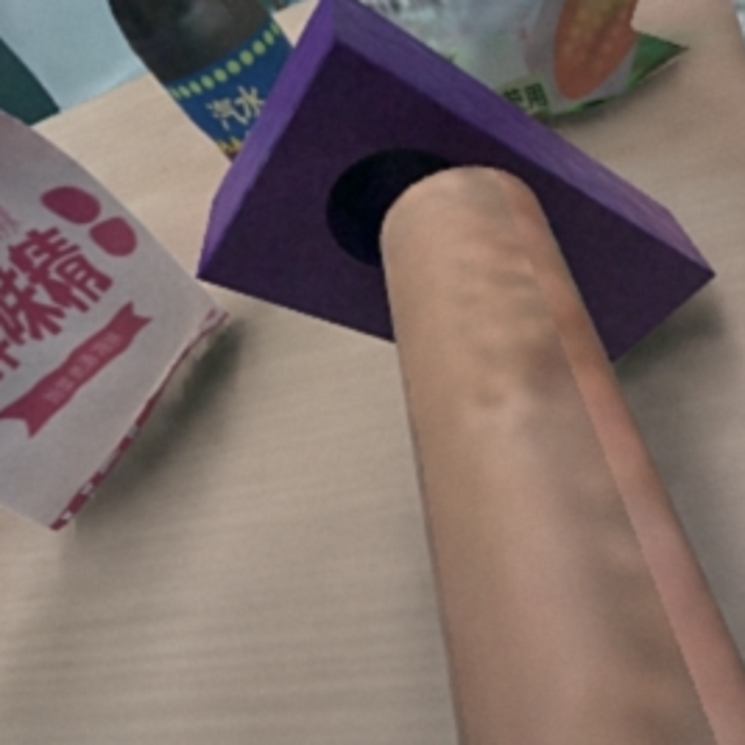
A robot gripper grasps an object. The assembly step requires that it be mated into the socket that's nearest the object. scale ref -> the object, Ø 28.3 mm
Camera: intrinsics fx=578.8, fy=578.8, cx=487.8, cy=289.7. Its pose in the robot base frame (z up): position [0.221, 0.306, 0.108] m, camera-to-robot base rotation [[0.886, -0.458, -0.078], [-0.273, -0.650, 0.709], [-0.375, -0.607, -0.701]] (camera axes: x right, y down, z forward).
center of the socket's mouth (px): (402, 214)
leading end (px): (461, 230)
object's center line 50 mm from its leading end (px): (543, 509)
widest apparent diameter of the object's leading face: 163 px
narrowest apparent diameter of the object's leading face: 119 px
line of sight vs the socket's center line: 36°
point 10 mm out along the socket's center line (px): (407, 244)
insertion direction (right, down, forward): [-0.21, -0.68, 0.70]
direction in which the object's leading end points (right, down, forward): [-0.23, -0.73, 0.64]
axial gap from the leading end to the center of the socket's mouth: 17.8 mm
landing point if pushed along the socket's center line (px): (445, 175)
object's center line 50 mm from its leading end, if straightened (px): (539, 496)

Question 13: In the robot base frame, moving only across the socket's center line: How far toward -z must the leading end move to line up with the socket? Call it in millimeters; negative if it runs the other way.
3.7

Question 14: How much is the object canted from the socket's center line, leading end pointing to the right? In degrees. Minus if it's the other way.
0

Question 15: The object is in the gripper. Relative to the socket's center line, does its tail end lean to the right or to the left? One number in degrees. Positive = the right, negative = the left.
0

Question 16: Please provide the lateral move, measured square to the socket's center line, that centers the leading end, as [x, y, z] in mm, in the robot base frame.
[-11.6, 0.8, -3.7]

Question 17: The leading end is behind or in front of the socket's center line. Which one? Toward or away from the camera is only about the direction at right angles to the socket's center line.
in front

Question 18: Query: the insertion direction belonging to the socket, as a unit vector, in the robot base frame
[0.07, 1.00, 0.00]

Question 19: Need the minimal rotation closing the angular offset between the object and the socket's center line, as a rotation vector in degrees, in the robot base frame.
[-4, 0, 1]

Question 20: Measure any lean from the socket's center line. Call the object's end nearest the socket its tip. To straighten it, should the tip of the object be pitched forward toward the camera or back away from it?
The tip should be pitched back away from the camera.
